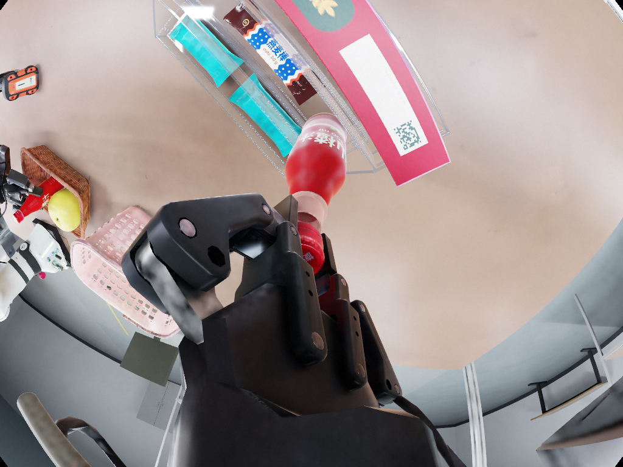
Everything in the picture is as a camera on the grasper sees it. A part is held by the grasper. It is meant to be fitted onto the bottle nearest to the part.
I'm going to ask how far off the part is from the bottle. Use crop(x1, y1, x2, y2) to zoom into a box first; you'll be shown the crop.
crop(230, 180, 330, 280)
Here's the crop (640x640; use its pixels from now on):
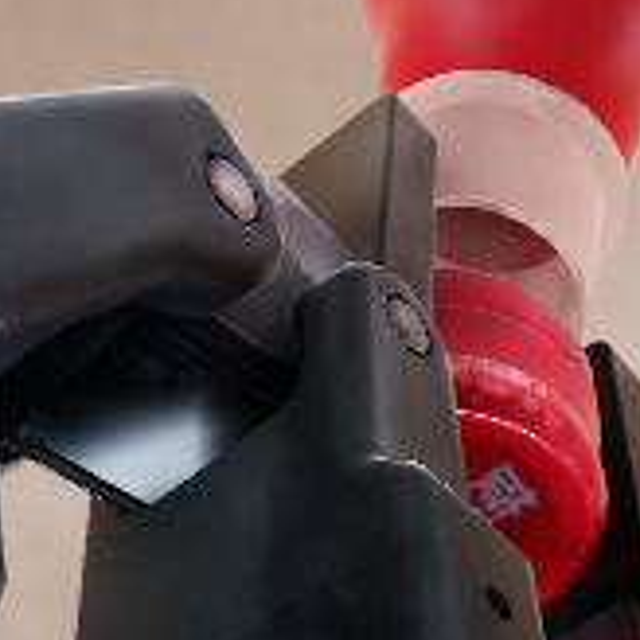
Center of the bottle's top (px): [465, 299]
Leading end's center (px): [439, 396]
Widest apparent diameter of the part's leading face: 308 px
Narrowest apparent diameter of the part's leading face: 252 px
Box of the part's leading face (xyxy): [285, 263, 592, 516]
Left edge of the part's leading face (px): [286, 371]
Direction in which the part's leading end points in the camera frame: [-0.03, -0.55, 0.84]
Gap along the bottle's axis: 11.3 mm
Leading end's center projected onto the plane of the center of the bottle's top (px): [458, 318]

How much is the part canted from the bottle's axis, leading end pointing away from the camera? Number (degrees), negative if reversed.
8.5

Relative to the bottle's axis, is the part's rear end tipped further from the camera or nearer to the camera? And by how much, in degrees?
Nearer, 8.5 degrees

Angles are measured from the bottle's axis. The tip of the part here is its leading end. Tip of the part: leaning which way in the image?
Left

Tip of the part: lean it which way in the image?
Right

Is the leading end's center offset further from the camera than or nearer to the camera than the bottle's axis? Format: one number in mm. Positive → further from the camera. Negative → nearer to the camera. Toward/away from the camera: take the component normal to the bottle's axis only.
2.6

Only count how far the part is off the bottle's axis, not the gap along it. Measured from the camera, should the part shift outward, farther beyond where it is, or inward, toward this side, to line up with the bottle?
Inward

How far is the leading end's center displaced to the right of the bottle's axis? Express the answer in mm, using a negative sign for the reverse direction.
-0.2
